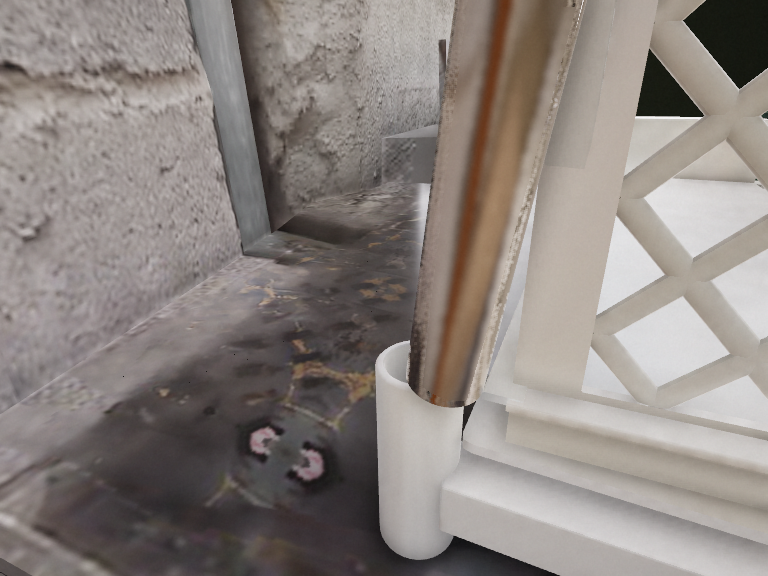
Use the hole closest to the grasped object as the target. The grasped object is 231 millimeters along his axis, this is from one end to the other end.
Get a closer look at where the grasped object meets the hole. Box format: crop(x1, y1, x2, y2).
crop(290, 70, 760, 540)
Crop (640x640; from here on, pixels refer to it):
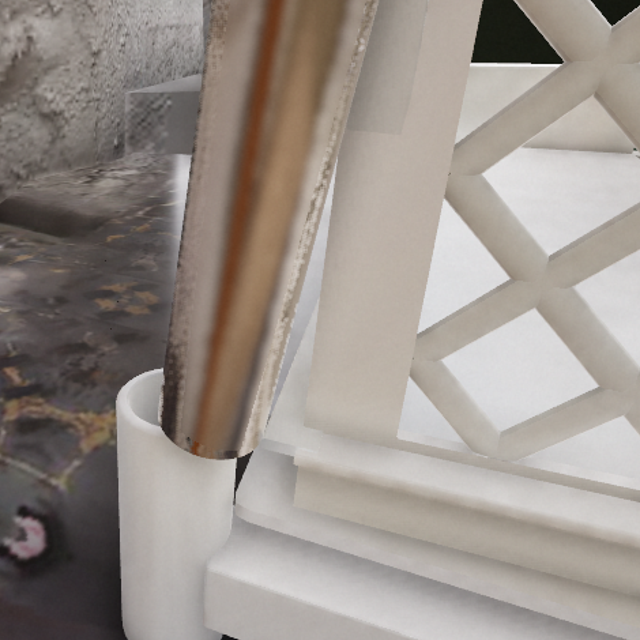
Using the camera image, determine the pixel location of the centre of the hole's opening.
[178, 397]
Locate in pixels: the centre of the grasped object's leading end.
[210, 419]
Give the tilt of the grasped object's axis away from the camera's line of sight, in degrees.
47°
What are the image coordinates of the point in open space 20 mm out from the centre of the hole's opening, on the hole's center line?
[180, 286]
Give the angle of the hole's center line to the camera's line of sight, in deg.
56°
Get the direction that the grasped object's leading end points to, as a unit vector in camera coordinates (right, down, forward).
[-0.07, 0.84, 0.54]
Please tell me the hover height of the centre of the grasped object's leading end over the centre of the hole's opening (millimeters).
3.2 mm
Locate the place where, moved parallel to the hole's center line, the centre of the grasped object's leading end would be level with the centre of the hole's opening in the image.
[209, 437]
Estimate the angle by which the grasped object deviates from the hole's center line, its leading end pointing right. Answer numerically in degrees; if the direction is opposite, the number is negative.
-6
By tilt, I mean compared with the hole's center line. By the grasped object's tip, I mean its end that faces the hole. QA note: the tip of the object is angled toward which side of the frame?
Left
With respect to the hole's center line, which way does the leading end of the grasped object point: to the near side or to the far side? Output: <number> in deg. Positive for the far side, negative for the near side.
8
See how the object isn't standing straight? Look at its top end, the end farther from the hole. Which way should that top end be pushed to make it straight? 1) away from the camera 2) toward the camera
1
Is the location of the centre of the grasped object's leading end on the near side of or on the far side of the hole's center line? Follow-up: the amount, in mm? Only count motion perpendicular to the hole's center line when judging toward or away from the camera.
Near side, 9.9 mm
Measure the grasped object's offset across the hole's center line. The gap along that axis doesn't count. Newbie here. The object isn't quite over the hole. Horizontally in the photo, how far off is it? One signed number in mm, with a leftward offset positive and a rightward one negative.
-5.2 mm
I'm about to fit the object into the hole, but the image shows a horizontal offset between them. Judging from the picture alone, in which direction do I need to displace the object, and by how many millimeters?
Left, 5.2 mm.
